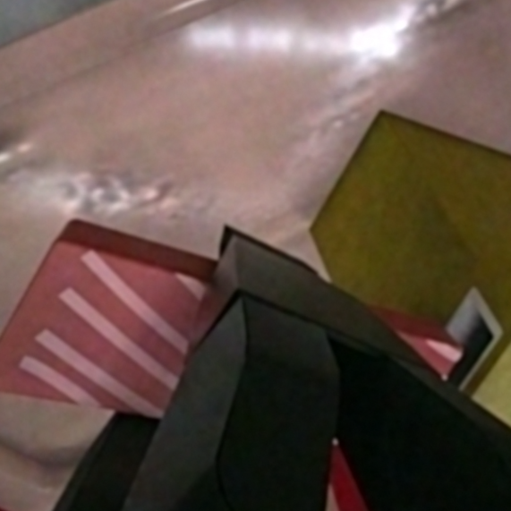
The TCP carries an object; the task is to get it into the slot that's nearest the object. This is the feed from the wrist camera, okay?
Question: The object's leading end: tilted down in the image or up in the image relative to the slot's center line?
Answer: down
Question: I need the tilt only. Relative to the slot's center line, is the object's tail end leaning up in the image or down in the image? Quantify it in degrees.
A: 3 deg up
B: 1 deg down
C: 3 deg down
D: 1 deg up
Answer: A
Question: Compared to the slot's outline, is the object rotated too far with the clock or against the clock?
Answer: against
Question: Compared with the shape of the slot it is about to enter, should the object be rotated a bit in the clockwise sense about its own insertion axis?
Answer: Yes
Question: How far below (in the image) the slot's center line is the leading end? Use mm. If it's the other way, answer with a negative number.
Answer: +4.6
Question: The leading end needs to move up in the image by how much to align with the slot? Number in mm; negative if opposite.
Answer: +4.6
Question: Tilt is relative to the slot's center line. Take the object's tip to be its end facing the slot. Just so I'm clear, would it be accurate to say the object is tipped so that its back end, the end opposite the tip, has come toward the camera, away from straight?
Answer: Yes
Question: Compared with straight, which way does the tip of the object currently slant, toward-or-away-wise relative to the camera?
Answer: Away from the camera
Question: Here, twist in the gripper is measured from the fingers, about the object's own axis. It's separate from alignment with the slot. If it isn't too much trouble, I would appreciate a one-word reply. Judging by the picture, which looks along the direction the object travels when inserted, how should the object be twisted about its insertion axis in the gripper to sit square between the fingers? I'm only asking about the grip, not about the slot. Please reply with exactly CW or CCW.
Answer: CW
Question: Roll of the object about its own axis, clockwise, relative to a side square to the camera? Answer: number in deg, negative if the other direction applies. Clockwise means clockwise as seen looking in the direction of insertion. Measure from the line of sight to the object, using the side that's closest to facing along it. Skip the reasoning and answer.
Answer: +29
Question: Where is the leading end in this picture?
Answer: (421, 387)
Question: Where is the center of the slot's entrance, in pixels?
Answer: (447, 366)
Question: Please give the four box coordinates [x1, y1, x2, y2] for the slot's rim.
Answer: [404, 296, 495, 436]
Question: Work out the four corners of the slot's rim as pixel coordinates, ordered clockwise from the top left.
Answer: (470, 296), (495, 337), (424, 436), (404, 392)
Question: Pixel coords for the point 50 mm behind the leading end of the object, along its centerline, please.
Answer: (198, 338)
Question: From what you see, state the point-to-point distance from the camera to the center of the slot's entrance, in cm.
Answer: 17.8 cm
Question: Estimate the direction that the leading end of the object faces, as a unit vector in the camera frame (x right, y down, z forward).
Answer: [0.69, 0.33, 0.64]
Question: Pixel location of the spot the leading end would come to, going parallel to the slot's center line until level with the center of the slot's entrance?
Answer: (444, 390)
